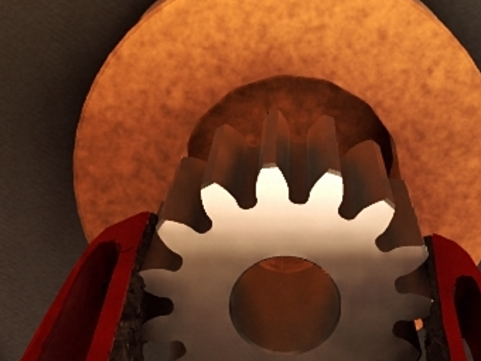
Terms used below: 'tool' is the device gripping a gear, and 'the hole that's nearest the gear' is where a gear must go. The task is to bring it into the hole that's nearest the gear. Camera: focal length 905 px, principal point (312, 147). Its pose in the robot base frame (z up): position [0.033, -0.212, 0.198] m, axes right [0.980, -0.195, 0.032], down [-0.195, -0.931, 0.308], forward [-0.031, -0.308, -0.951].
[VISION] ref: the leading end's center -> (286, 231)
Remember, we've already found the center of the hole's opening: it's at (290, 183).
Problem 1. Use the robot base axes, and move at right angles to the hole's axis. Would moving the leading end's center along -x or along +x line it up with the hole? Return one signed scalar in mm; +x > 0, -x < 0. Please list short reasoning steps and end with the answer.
Move right ≈ 0.8 mm, along [0.98, -0.19, 0.00]
Move farther from the camera ≈ 3.4 mm, along [-0.19, -0.98, 0.00]
x: 0.8 × 0.98 + 3.4 × -0.19 = 0.1 mm
Final answer: 0.1
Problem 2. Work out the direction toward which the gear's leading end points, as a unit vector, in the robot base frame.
[0.02, 0.02, -1.00]
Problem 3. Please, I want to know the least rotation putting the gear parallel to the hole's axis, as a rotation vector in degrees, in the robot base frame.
[-1, 1, 0]
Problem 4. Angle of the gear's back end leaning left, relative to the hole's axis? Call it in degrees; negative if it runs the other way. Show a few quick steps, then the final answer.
Leading end at (286, 231)
20 mm back along its center line: (285, 288)
If it were straight, that would be at (287, 285)
The difference has a component of 1.9 px left
At about 6.9 px/mm, that's 1.9 / 6.9 = 0.3 mm
Its back end leans asin(0.3 / 20) = 1° that way, so its leading end points right
Final answer: 1
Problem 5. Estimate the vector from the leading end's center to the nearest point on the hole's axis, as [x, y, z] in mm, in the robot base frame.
[0.2, -3.5, 0.0]
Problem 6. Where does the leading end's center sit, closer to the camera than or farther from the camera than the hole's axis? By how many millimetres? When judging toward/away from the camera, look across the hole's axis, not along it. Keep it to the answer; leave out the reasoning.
Closer, 3.4 mm
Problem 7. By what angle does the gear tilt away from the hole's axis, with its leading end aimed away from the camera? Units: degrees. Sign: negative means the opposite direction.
-1
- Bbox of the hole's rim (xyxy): [180, 75, 401, 283]
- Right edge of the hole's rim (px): (401, 181)
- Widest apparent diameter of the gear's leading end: 253 px
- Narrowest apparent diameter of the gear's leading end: 231 px
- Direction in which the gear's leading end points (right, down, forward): [-0.02, -0.33, 0.94]
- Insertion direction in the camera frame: [-0.03, -0.31, 0.95]
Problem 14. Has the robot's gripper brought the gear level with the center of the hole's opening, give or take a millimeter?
No
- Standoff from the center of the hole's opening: 32.0 mm
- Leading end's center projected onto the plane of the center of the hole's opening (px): (286, 167)
